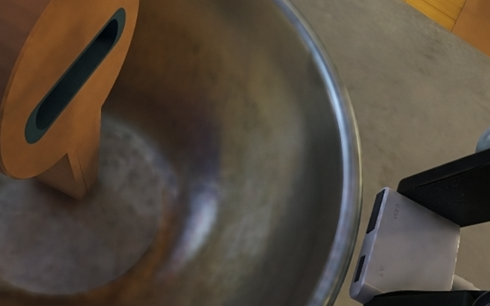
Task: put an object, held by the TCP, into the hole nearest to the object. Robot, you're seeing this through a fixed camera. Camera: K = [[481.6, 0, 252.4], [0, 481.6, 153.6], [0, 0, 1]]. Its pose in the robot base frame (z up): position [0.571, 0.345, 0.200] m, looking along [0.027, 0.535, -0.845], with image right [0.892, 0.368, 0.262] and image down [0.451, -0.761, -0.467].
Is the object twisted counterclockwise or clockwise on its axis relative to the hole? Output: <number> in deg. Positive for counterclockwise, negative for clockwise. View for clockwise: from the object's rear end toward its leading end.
-1
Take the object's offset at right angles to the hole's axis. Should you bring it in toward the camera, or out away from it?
In toward the camera
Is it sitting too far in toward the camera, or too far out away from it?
Too far out away from it
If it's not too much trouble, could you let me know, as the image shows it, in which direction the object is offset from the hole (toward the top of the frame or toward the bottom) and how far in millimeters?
Toward the bottom of the frame, 5 mm
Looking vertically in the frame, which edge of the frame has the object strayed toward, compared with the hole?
The bottom edge
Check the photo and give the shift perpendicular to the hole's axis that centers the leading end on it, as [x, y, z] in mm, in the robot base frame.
[0.0, 1.2, 8.6]
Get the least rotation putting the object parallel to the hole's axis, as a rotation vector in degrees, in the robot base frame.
[0, 1, 0]
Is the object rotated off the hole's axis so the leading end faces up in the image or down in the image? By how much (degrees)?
0°
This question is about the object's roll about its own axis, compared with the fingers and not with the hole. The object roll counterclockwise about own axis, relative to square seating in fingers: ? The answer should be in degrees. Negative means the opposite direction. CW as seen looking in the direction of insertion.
-2
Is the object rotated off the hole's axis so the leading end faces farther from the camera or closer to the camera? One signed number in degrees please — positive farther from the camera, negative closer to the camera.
1
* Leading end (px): (366, 237)
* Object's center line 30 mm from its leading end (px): (457, 282)
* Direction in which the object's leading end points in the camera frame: [-0.90, -0.44, -0.01]
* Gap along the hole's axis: 94 mm
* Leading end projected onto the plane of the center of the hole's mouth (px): (79, 92)
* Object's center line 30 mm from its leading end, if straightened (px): (456, 282)
